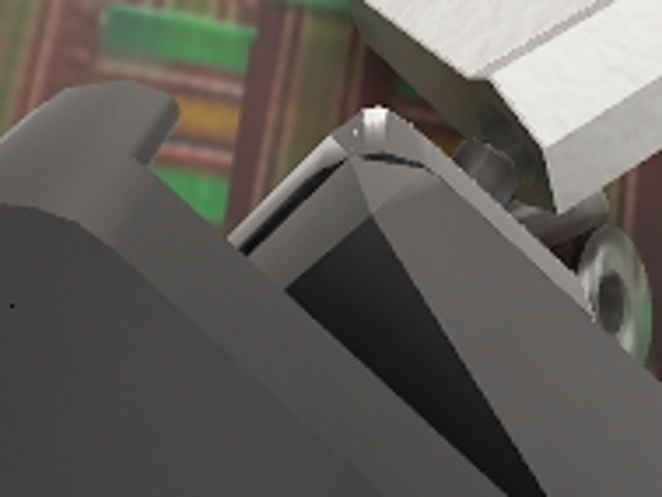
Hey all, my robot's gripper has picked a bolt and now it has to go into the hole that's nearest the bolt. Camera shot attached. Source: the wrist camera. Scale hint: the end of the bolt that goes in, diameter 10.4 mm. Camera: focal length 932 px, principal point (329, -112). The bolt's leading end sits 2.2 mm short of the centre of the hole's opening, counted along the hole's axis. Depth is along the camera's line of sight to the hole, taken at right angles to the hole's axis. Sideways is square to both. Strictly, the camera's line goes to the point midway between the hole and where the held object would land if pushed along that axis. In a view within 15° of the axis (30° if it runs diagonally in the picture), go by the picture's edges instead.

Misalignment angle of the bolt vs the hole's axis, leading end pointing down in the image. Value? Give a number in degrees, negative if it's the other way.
-21
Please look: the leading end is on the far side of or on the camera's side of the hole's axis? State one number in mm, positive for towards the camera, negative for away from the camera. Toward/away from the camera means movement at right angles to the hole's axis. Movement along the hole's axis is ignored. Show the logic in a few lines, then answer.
Leading end at (493, 157), hole at (504, 143)
Gap along the axis ≈ 2.2 mm
Pushed straight in, it lands at (505, 150)
Its miss has a component of 3.3 px away from the camera
Scale that way ≈ 2.19 px/mm
Offset = 3.3 / 2.19 = 1.5 mm
So: -1.5
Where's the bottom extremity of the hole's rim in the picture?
(532, 186)
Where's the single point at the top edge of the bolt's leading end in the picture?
(465, 134)
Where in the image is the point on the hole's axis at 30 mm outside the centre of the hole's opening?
(333, 248)
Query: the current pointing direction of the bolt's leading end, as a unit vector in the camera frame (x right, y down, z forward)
[0.61, -0.66, 0.43]
